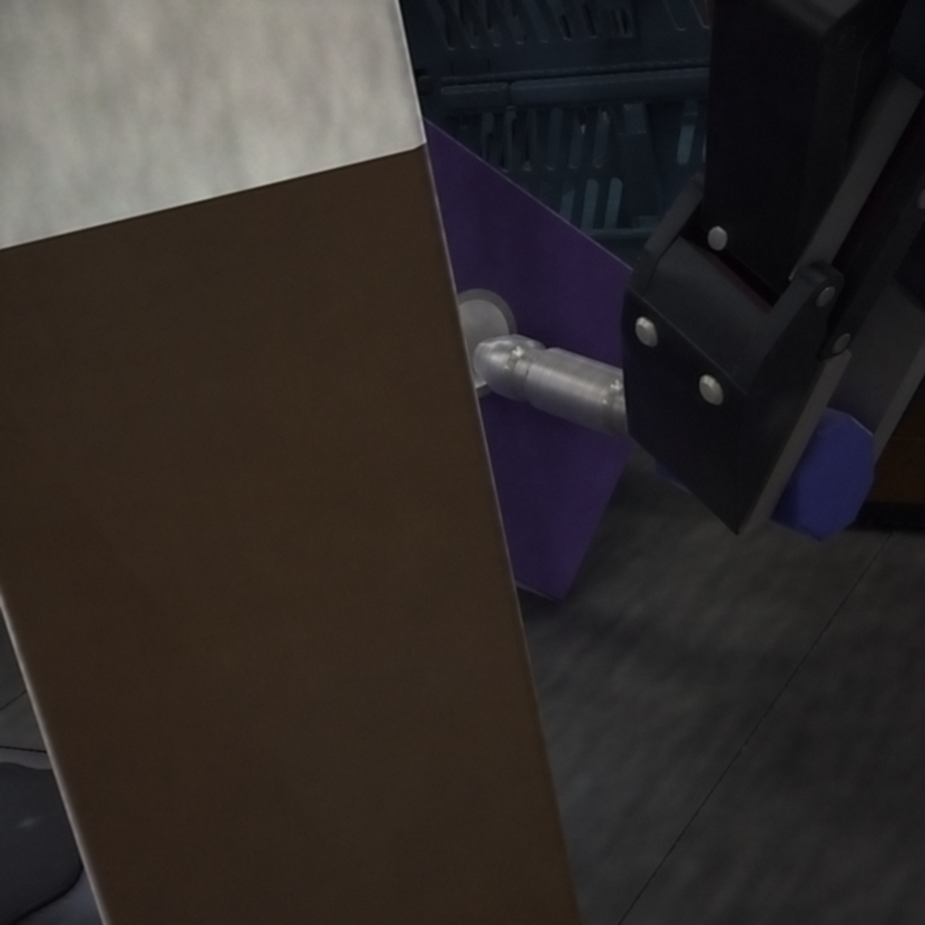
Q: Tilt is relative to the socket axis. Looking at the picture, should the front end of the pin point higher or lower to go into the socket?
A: lower
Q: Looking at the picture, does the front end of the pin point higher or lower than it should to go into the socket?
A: higher
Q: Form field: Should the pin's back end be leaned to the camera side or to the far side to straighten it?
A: The back end should be leaned 5° to the camera side.
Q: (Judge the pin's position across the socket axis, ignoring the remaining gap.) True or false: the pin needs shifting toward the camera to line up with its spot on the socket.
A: True
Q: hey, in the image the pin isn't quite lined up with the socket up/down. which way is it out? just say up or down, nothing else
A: down
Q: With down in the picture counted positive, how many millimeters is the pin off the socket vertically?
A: 2 mm
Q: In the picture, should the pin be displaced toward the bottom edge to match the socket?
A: No
